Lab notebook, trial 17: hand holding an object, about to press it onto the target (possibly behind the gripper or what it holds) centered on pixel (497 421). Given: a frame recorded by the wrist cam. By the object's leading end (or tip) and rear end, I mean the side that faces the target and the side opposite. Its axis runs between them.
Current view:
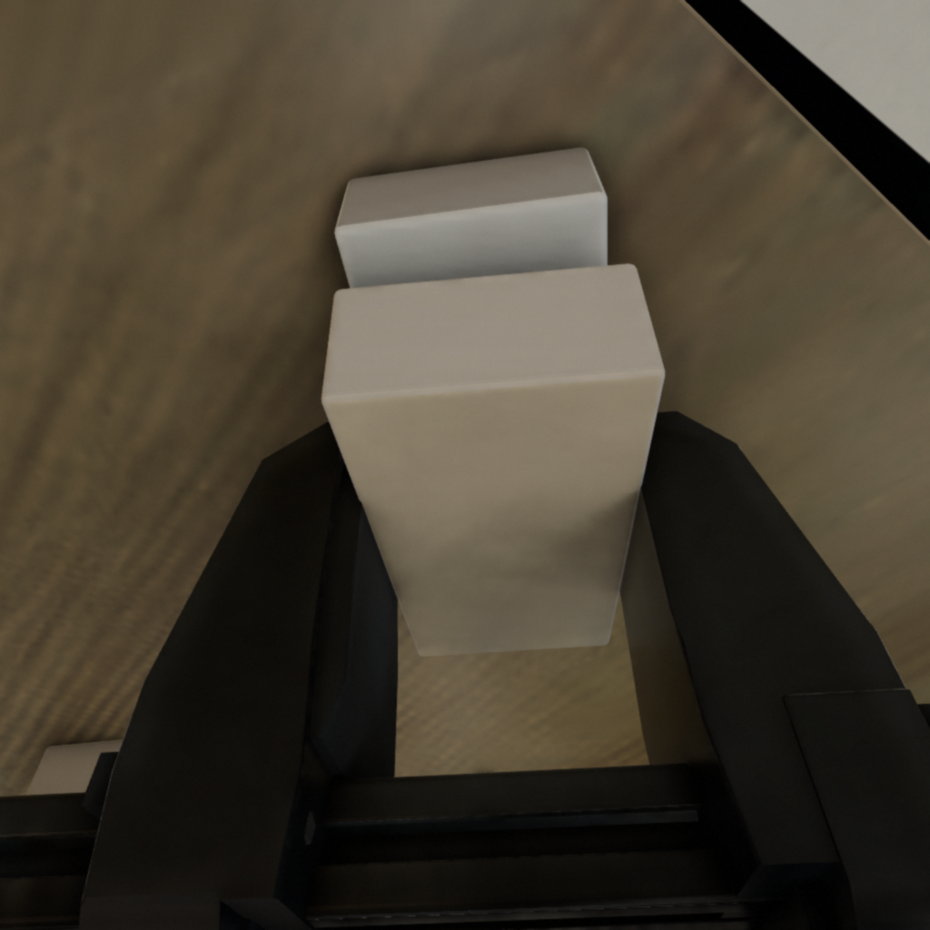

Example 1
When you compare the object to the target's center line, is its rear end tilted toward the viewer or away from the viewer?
away
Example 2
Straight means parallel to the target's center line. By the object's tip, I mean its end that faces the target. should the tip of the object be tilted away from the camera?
yes
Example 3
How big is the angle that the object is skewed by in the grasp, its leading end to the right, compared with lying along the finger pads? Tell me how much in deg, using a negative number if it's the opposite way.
0
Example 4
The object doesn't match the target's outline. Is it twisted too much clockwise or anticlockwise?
clockwise
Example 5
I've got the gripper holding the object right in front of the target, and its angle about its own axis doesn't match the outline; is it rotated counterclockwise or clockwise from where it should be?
It's rotated 3° clockwise from where it should be.
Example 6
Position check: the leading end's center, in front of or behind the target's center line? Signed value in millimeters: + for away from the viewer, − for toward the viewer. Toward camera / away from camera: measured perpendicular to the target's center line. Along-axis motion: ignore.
0.5
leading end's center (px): (497, 458)
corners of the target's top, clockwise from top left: (329, 227), (610, 187), (609, 550), (425, 568)
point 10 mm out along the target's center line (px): (500, 471)
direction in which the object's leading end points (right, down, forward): [-0.03, -0.80, 0.59]
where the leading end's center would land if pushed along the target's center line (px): (495, 424)
